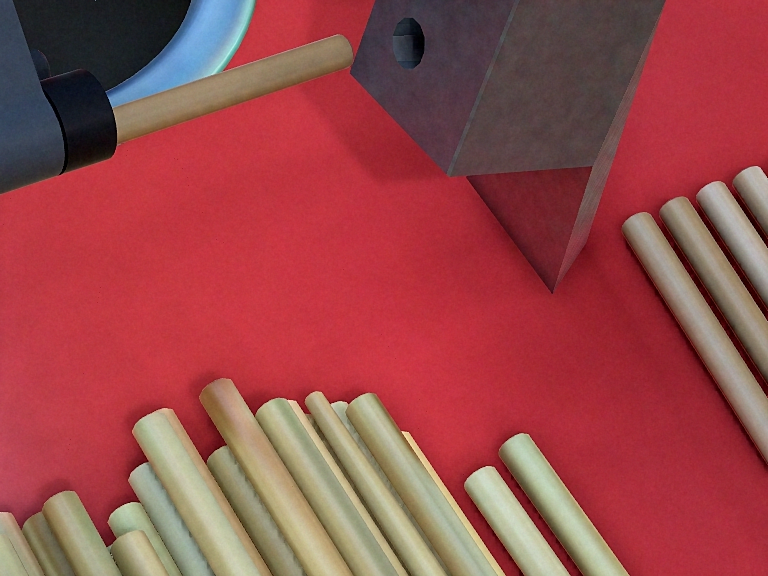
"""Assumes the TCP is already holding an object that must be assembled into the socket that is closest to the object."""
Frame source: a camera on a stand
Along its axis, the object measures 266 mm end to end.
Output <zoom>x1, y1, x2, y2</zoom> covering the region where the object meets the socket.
<zoom>190, 0, 500, 310</zoom>
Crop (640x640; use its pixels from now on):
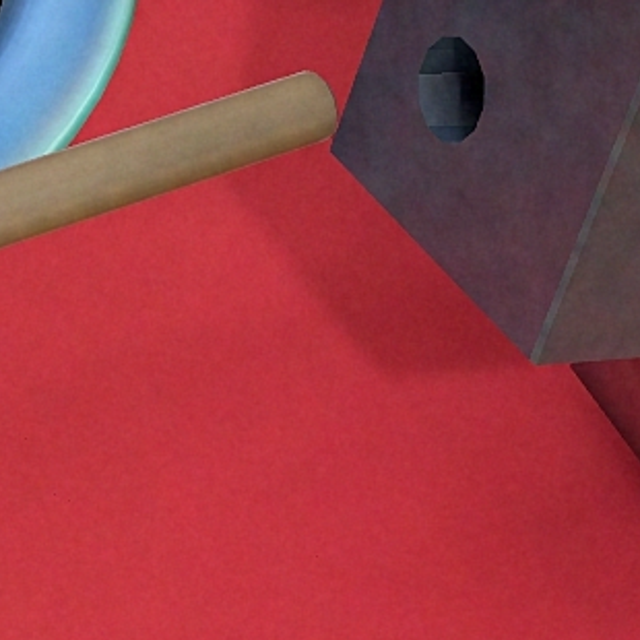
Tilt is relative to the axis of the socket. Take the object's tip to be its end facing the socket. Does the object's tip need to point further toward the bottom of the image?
Yes
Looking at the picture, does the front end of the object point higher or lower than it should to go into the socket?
higher
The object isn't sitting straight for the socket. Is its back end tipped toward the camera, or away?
Away
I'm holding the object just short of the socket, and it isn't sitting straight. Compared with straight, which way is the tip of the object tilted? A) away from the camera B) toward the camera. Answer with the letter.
B
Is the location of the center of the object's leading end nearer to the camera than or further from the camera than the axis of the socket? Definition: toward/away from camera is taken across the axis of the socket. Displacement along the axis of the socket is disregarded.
Further
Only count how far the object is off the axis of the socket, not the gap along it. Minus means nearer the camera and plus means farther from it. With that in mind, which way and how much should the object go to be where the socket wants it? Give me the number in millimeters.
-8.9 mm
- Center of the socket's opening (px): (451, 89)
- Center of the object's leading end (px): (320, 104)
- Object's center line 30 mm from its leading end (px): (49, 193)
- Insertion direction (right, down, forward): [0.79, -0.09, 0.60]
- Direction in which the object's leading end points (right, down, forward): [0.81, -0.32, 0.50]
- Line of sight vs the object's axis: 59°
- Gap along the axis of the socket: 8.7 mm
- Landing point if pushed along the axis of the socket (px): (393, 101)
